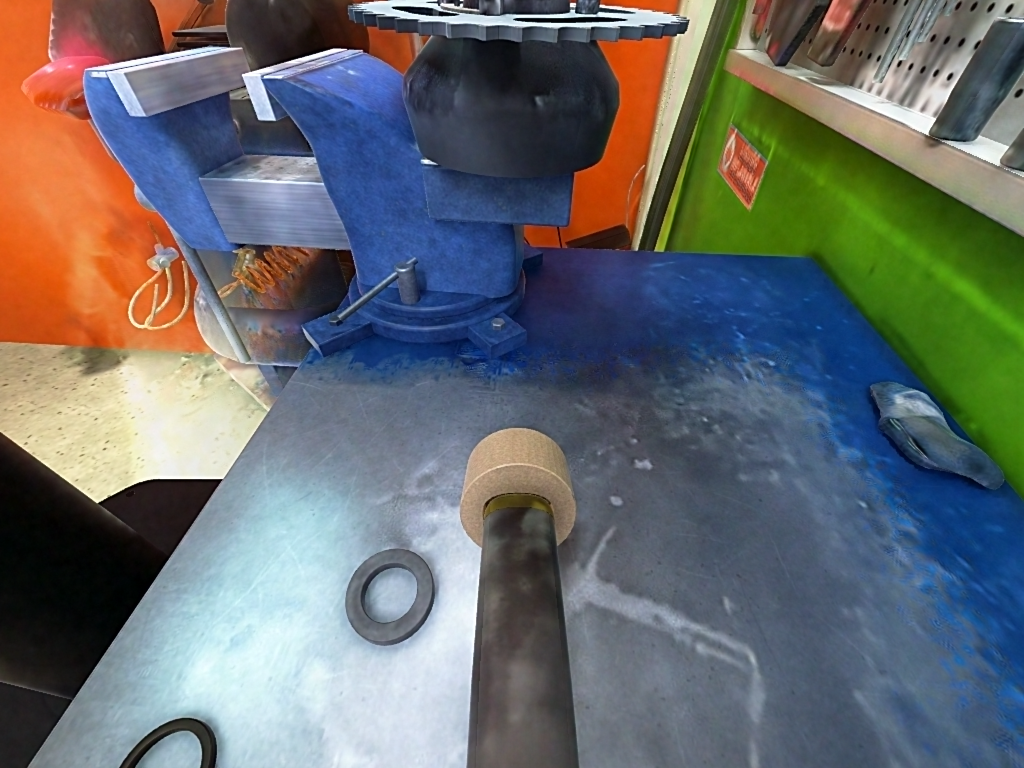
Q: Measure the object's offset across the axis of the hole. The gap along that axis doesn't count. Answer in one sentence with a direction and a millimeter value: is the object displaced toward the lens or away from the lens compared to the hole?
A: It is displaced 2.6 mm toward the lens.
